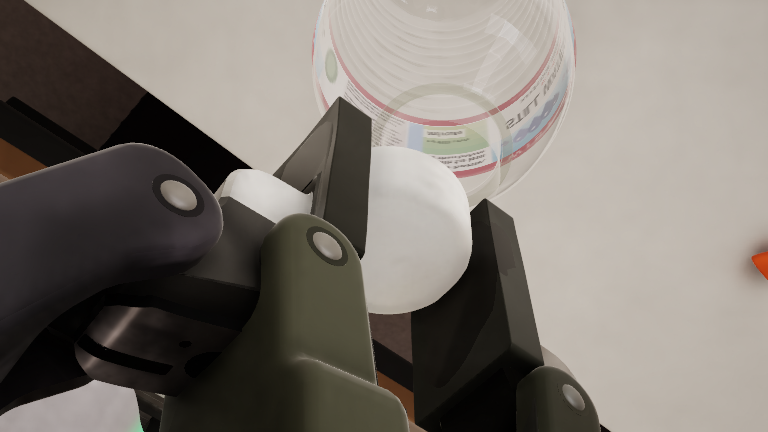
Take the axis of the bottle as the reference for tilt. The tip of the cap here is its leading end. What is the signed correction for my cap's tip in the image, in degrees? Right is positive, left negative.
5°
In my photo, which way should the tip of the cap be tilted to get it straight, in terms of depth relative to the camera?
Away from the camera
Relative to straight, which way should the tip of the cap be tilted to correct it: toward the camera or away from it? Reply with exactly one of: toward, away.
away
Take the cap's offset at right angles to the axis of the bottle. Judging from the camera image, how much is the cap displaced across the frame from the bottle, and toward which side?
8 mm toward the left
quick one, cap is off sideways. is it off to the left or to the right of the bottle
to the left
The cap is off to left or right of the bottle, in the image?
Left
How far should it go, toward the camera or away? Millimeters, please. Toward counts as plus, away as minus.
+3 mm
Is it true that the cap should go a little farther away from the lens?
No
